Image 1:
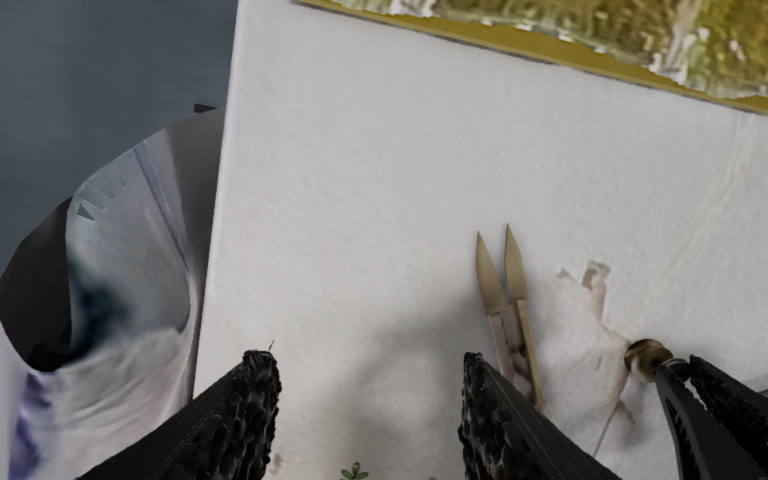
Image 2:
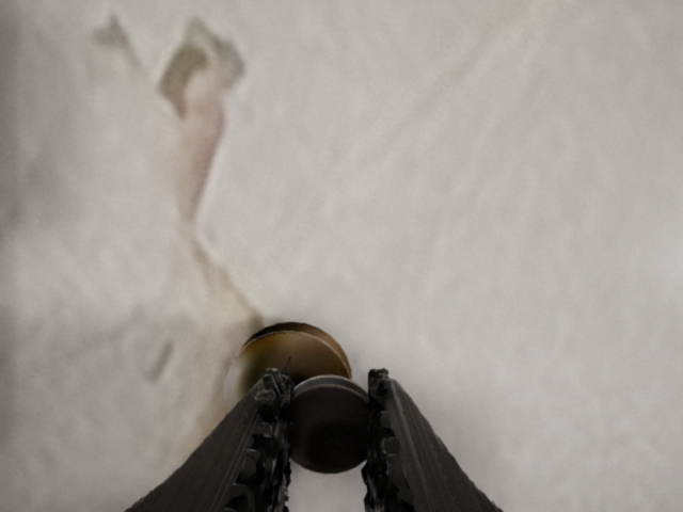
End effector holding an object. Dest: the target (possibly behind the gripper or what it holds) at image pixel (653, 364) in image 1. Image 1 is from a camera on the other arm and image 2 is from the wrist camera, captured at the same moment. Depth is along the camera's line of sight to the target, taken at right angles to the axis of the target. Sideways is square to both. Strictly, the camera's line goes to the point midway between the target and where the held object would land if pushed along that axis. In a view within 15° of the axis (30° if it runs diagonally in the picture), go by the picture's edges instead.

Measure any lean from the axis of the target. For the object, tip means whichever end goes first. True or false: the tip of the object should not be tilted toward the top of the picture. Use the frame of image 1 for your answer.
True

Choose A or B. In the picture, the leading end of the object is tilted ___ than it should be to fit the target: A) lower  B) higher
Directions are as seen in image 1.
B

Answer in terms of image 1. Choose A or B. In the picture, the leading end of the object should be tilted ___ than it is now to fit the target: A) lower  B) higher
A

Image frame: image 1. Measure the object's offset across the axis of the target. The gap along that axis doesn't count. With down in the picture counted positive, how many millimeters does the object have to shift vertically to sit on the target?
5.5 mm

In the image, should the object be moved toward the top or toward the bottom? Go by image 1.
Bottom

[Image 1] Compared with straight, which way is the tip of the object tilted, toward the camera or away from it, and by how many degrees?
Toward the camera, 9°

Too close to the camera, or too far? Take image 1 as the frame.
Too far.
